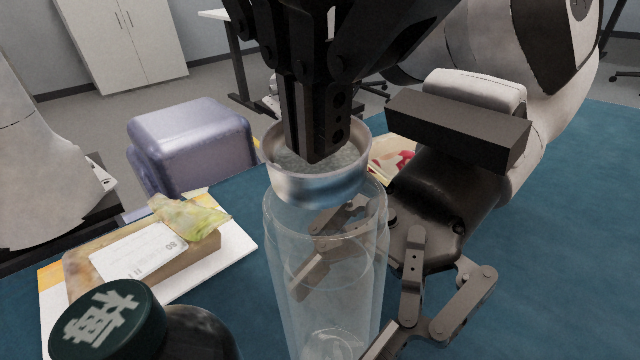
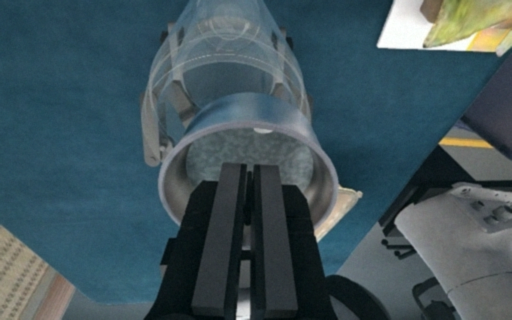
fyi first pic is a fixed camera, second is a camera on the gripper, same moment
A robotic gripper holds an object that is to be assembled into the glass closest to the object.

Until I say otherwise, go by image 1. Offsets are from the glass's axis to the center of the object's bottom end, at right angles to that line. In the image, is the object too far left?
Yes
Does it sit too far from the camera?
Yes.
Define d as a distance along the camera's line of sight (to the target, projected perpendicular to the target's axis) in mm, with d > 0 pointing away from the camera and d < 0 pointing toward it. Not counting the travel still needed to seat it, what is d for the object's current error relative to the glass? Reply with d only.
7.7
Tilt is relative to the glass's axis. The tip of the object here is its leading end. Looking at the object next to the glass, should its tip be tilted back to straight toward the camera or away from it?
Its tip should be tilted back toward the camera.
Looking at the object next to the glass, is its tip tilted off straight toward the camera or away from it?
Its tip is tilted off away from the camera.
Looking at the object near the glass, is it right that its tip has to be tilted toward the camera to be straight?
Yes
